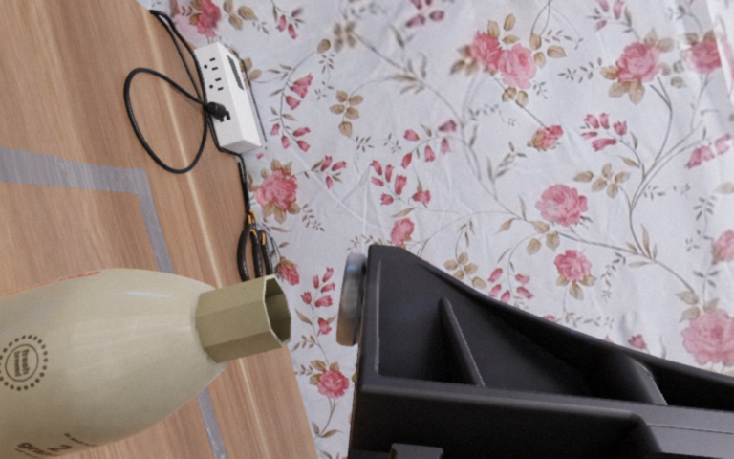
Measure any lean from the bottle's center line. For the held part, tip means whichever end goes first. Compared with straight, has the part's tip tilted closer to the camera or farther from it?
Closer to the camera.
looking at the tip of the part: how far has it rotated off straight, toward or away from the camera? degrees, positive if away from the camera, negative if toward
-8°
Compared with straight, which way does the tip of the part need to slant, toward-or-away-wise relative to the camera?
Away from the camera
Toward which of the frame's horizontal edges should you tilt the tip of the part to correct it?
Toward the bottom edge
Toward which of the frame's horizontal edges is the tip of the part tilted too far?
Toward the top edge
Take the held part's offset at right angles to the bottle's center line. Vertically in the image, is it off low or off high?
Low
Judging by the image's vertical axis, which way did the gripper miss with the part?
Down
